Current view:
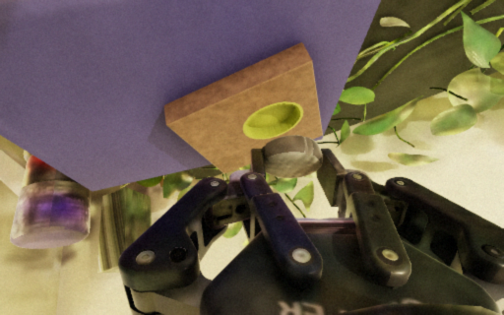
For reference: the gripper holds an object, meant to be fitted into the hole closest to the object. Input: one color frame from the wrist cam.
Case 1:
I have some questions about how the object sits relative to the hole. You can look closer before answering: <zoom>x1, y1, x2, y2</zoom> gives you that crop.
<zoom>210, 60, 350, 200</zoom>
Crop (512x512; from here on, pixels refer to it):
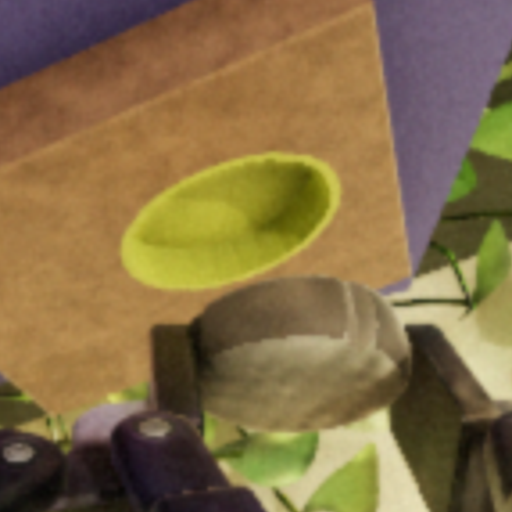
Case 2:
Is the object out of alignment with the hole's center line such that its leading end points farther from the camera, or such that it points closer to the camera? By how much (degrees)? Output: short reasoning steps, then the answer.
Leading end at (288, 323)
10 mm back along its center line: (293, 369)
If it were straight, that would be at (306, 369)
The difference has a component of 3.1 px closer to the camera
At about 2.34 px/mm, that's 3.1 / 2.34 = 1.3 mm
Its rear end leans asin(1.3 / 10) = 7° that way, so its leading end points farther from the camera
Answer: 7 deg farther
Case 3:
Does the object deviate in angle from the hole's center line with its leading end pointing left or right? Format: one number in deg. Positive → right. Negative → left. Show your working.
Leading end at (288, 323)
10 mm back along its center line: (293, 369)
If it were straight, that would be at (306, 369)
The difference has a component of 12.0 px left
At about 5.62 px/mm, that's 12.0 / 5.62 = 2.1 mm
Its rear end leans asin(2.1 / 10) = 12° that way, so its leading end points right
Answer: 12
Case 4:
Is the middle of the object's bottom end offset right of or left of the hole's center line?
Right
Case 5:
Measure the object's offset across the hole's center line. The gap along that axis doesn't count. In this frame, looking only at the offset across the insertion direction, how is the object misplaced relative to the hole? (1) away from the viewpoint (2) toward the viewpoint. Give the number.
2
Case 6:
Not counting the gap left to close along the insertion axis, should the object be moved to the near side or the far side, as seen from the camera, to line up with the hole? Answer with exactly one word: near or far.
far
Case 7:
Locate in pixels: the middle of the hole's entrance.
(231, 227)
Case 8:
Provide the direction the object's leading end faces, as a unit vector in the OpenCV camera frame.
[-0.01, -0.84, 0.54]
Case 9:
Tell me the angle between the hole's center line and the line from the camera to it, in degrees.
56
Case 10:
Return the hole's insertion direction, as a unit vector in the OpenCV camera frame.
[-0.25, -0.84, 0.47]
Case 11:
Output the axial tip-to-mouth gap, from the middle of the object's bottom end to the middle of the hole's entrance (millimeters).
26.6
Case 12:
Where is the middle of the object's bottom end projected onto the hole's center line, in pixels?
(272, 337)
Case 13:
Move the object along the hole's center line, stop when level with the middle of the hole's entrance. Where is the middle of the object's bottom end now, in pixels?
(245, 212)
